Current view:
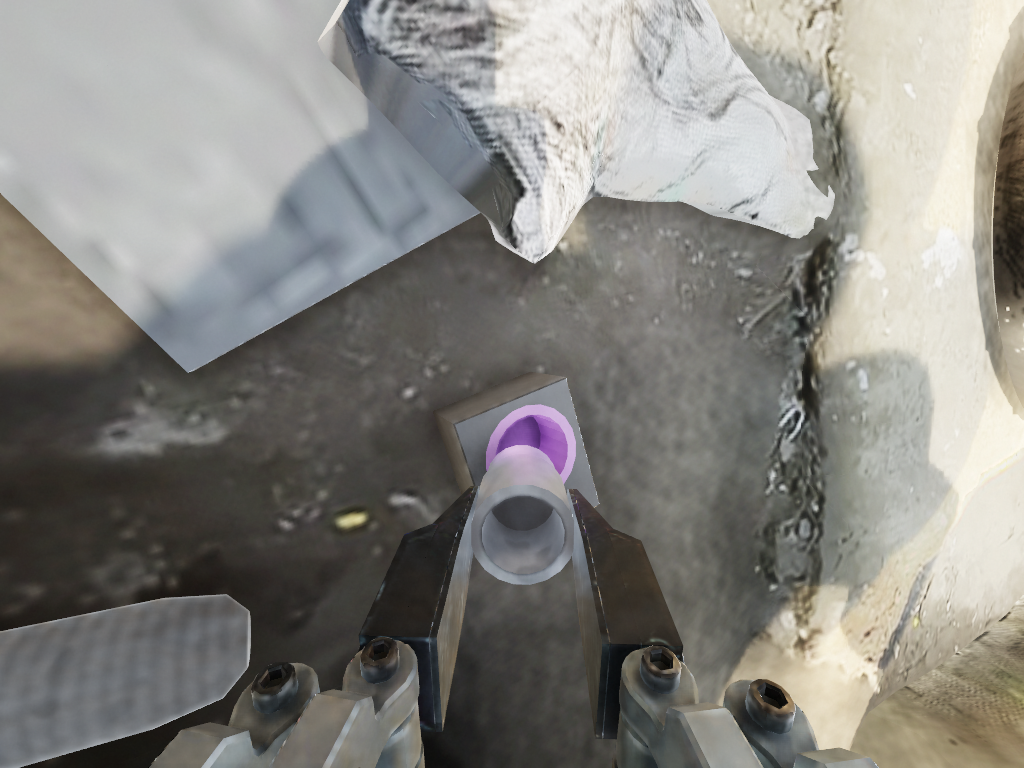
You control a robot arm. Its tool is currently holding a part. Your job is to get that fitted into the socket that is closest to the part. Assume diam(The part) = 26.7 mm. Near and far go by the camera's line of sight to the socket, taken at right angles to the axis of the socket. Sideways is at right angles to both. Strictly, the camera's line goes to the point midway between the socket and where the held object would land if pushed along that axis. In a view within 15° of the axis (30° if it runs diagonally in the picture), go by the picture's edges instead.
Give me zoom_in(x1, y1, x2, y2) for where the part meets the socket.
zoom_in(380, 330, 670, 620)
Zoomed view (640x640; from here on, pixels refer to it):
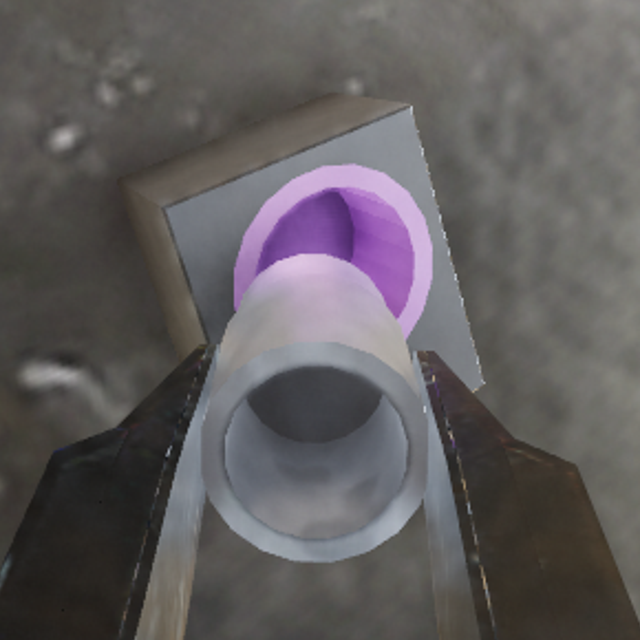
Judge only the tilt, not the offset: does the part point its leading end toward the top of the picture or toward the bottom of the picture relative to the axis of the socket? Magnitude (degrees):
up, 16°
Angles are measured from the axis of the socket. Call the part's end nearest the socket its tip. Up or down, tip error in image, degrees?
Up 16°
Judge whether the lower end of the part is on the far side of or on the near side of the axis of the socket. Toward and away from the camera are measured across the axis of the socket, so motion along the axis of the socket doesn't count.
near side
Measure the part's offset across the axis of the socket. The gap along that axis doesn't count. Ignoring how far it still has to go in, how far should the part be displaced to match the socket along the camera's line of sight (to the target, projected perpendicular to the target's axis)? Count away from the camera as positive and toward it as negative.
+7.1 mm
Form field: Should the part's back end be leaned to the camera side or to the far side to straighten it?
The back end should be leaned 20° to the far side.
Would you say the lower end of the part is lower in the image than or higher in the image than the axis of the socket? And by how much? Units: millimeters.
lower, 9.4 mm
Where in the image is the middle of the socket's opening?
x=337, y=275
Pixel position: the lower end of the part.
x=312, y=327
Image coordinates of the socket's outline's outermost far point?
x=401, y=314
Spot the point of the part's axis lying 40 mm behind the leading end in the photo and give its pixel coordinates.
x=315, y=453
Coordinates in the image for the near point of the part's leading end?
x=250, y=282
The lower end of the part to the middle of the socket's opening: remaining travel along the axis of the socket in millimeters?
13.0 mm
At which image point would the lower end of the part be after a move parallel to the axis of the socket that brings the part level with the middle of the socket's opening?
x=278, y=304
